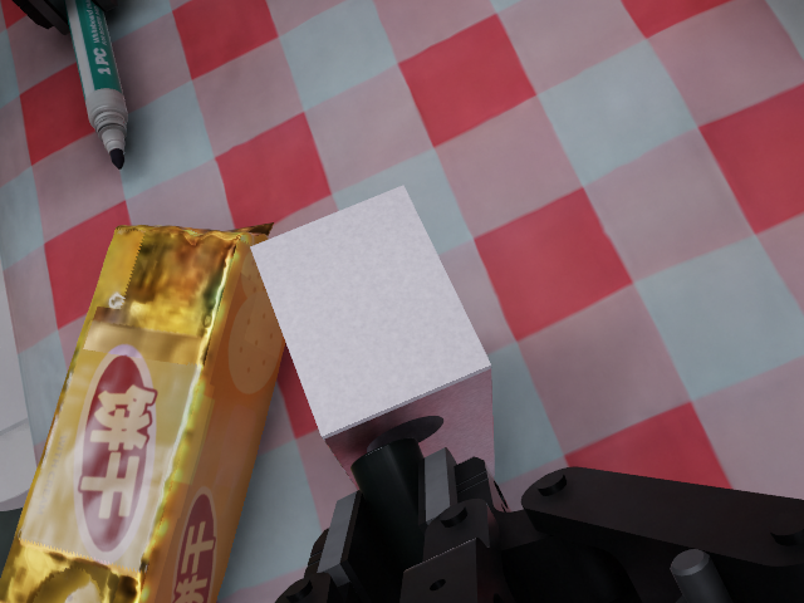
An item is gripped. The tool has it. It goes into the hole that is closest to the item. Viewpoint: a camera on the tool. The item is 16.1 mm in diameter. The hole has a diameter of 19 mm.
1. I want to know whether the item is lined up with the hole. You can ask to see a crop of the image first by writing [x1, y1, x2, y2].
[250, 343, 510, 603]
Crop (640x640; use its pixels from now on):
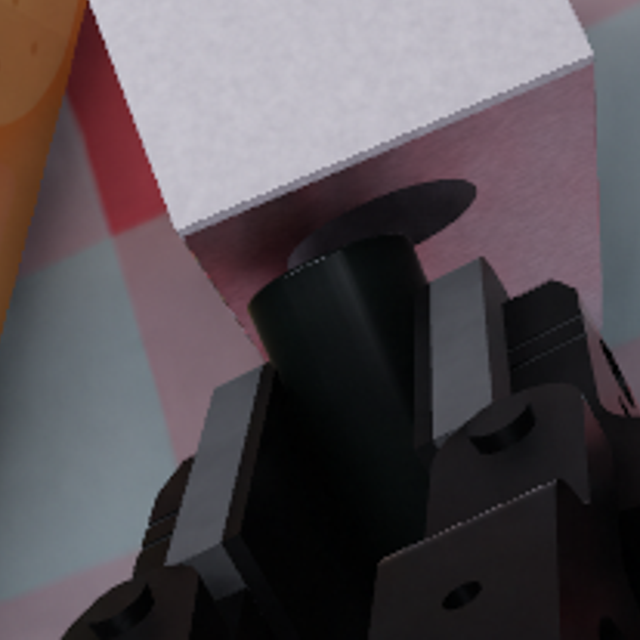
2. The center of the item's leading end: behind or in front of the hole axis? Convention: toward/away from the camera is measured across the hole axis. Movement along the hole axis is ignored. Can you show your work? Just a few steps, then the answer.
Leading end at (327, 271), hole at (382, 229)
Gap along the axis ≈ 2.6 mm
Pushed straight in, it lands at (317, 245)
Its miss has a component of 10.4 px toward the viewer
Scale that way ≈ 3.22 px/mm
Offset = 10.4 / 3.22 = 3.2 mm
So: In front
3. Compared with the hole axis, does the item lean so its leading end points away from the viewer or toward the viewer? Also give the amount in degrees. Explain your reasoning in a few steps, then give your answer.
If it were straight, the item would be seen about 73° from end-on
It's seen about 78° from end-on
Its back end leans 78 - 73 = 5° away from the viewer, so its leading end points toward the viewer
So: Toward, 5°
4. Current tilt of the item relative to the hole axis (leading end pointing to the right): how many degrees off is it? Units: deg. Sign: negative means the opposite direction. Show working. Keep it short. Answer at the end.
Leading end at (327, 271)
20 mm back along its center line: (416, 477)
If it were straight, that would be at (411, 477)
The difference has a component of 4.4 px to the right
At about 11.47 px/mm, that's 4.4 / 11.47 = 0.4 mm
Its back end leans asin(0.4 / 20) = 1° that way, so its leading end points to the left
So: -1
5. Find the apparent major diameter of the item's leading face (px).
178 px
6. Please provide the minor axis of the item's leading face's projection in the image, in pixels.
37 px
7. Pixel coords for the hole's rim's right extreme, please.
(476, 189)
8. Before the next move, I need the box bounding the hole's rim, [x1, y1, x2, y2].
[287, 178, 477, 277]
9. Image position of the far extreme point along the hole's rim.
(392, 256)
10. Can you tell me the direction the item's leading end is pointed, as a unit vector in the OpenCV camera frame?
[-0.40, -0.85, 0.35]
